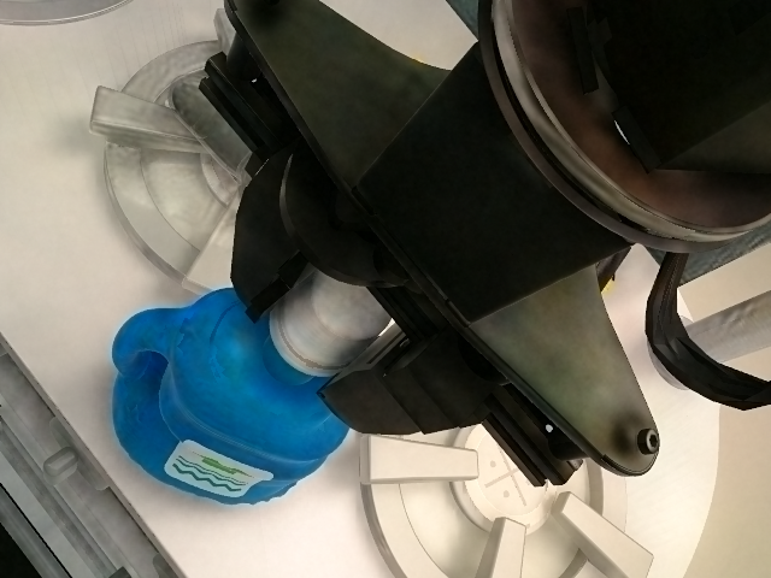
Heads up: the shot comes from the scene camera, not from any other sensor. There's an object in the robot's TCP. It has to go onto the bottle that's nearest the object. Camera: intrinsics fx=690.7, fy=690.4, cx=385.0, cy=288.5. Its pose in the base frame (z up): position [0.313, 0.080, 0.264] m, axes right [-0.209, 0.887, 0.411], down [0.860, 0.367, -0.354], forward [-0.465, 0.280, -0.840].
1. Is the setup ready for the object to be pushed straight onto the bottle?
Not yet. Swing the object's rear end 3° up in the image, pivoting on its leading end. Move the object 2.5 mm left and 3.7 mm down in the image. Then slide it straight on.
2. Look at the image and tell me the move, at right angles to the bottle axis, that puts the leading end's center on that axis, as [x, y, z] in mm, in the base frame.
[4.2, -1.5, 0.0]
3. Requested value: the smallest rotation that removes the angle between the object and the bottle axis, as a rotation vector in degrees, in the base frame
[-1, -3, 0]
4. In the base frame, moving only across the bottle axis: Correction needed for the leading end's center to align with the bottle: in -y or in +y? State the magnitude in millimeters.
1.5 mm -y
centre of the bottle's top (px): (307, 341)
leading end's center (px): (319, 325)
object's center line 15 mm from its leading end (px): (340, 308)
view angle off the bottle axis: 25°
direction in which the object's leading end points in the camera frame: [-0.39, 0.31, 0.87]
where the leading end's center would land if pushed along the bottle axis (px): (317, 328)
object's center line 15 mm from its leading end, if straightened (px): (342, 304)
